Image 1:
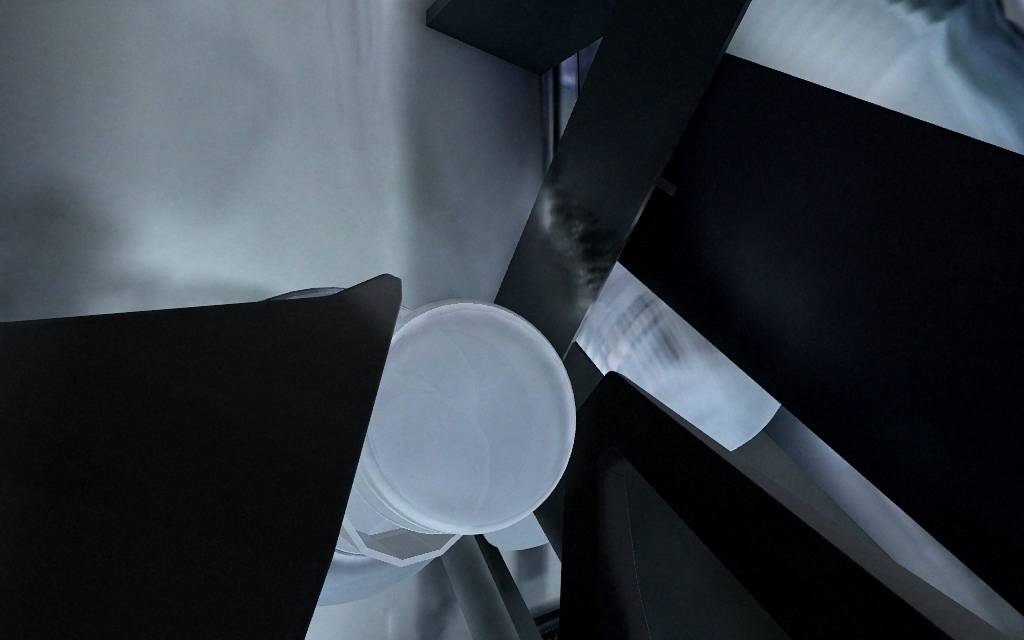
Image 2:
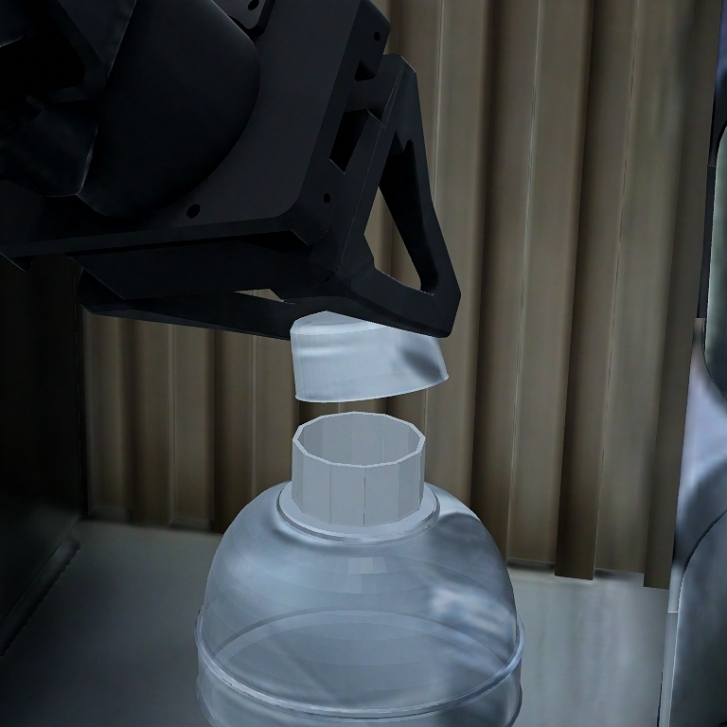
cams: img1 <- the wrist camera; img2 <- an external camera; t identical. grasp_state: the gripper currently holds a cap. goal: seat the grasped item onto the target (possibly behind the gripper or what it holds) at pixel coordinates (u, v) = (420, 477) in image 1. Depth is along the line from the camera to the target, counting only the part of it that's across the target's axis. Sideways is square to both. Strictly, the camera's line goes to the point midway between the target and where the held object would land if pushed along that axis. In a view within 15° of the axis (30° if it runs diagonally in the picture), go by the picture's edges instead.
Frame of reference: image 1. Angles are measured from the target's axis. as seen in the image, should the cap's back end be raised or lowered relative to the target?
it should be lowered.
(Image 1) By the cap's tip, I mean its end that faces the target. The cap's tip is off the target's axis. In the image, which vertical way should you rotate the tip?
Up
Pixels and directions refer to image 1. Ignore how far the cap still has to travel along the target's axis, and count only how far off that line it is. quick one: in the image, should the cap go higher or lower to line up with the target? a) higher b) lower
b
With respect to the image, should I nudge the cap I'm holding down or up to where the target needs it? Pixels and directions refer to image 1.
down
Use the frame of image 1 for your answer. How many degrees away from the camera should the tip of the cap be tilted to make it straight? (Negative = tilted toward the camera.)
-15°
